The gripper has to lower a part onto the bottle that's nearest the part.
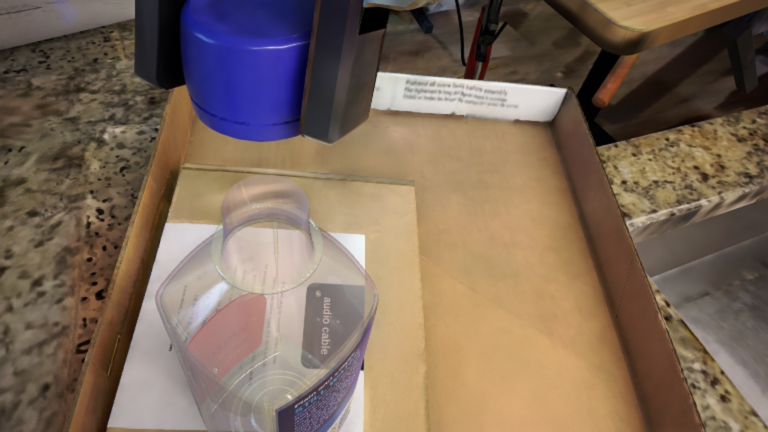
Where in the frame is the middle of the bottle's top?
(265, 206)
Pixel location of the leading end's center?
(262, 102)
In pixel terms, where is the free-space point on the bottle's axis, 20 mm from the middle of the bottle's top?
(262, 154)
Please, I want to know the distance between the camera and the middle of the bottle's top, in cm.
14.8 cm
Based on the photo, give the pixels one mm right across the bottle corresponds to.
3.9
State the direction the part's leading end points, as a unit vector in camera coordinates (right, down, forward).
[-0.11, 0.71, 0.70]
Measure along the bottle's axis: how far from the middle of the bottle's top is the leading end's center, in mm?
32.8 mm
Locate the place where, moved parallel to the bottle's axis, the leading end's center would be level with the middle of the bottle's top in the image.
(267, 196)
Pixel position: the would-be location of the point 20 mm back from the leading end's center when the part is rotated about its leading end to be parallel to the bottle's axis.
(258, 23)
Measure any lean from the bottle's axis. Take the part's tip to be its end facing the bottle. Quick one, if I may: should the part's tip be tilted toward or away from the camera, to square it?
Away
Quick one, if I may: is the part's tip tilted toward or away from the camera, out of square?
Toward
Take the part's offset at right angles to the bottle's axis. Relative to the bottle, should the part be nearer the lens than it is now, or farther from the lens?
Nearer
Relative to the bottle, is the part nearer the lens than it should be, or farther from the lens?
Farther
